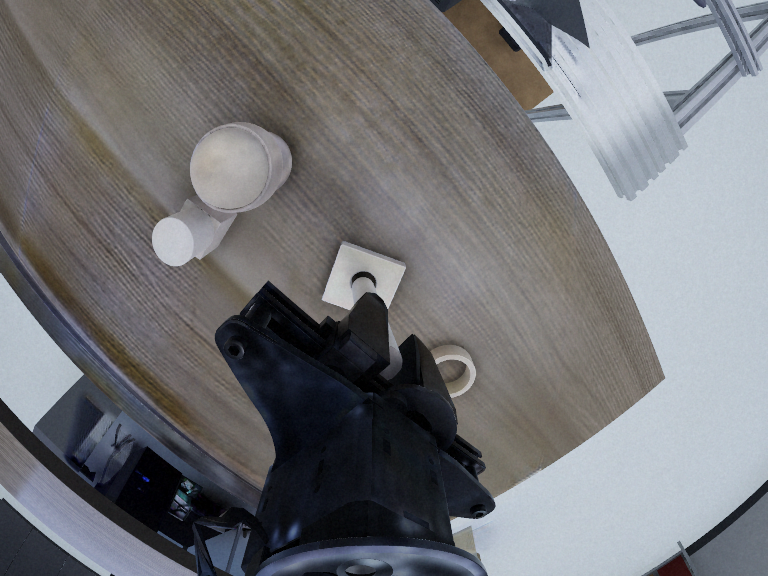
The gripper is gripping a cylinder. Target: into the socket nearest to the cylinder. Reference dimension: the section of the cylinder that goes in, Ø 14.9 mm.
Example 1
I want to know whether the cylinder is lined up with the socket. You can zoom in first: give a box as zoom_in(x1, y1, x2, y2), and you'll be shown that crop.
zoom_in(310, 240, 410, 340)
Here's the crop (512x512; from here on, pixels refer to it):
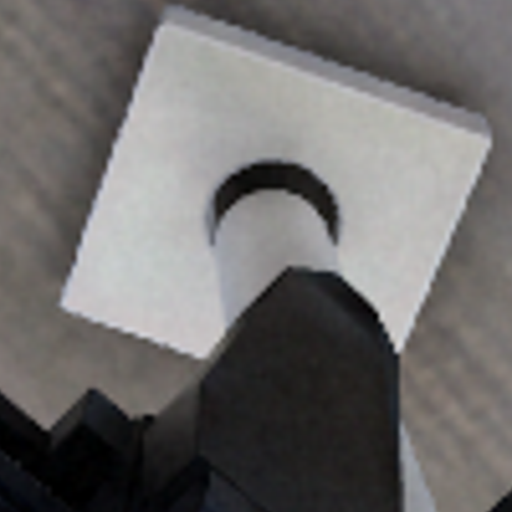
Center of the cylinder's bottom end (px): (271, 245)
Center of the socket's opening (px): (273, 224)
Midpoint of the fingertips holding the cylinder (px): (356, 497)
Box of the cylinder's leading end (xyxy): [214, 189, 328, 300]
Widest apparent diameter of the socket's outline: 132 px
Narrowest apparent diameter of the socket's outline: 122 px
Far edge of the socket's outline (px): (266, 284)
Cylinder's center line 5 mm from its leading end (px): (274, 254)
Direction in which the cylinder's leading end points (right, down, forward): [-0.13, -0.23, 0.96]
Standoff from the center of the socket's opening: 3 mm
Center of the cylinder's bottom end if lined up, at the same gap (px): (272, 233)
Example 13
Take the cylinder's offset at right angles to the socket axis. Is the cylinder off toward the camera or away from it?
away
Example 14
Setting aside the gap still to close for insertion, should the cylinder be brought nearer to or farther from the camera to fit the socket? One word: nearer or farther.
nearer
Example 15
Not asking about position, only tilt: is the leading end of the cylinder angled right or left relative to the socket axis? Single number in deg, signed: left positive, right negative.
6
